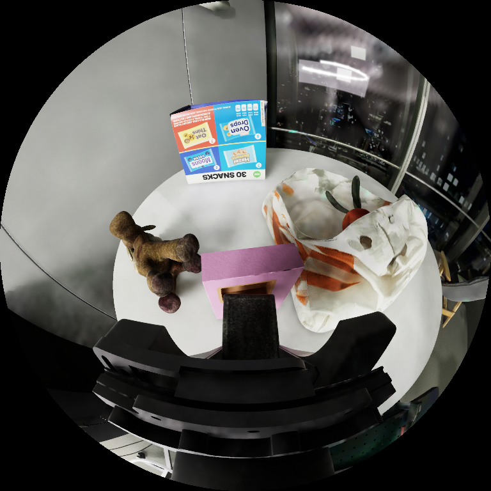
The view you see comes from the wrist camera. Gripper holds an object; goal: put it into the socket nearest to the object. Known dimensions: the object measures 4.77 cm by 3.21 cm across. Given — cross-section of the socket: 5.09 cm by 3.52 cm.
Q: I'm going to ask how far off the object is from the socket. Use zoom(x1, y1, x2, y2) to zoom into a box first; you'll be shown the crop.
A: zoom(200, 260, 320, 380)
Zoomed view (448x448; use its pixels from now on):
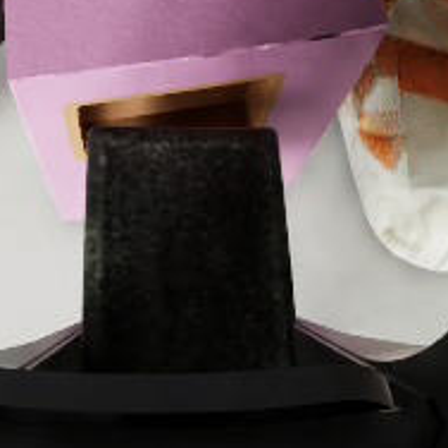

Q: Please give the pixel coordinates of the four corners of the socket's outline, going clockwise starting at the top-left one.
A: [75, 106], [274, 76], [252, 131], [85, 156]

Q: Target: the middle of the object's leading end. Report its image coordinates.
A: [178, 148]

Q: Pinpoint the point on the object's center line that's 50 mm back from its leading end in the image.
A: [184, 334]

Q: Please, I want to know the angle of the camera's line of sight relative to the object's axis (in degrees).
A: 68°

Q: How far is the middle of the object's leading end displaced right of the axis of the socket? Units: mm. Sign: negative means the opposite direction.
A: 0

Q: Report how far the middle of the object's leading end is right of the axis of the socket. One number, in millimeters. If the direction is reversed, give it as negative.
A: 0

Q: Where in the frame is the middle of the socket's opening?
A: [173, 121]

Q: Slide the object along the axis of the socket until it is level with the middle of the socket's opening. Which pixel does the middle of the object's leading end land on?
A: [173, 122]

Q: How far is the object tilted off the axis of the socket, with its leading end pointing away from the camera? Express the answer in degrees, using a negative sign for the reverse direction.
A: +1

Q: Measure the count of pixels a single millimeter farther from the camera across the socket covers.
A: 1.4

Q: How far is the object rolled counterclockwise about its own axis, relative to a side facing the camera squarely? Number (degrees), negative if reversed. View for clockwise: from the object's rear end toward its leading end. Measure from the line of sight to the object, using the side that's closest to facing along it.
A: -6

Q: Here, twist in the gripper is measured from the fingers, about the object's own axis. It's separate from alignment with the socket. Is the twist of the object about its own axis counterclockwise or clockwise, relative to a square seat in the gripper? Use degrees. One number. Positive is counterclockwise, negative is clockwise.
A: -6

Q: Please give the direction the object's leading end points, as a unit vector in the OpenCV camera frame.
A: [-0.02, -0.76, 0.64]

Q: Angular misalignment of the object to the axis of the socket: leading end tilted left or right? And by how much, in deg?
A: right, 9°

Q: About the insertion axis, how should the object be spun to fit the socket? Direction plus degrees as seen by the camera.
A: CCW 3°

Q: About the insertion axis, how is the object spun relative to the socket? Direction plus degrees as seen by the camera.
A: CW 3°

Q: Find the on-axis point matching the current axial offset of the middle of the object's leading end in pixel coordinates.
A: [178, 147]
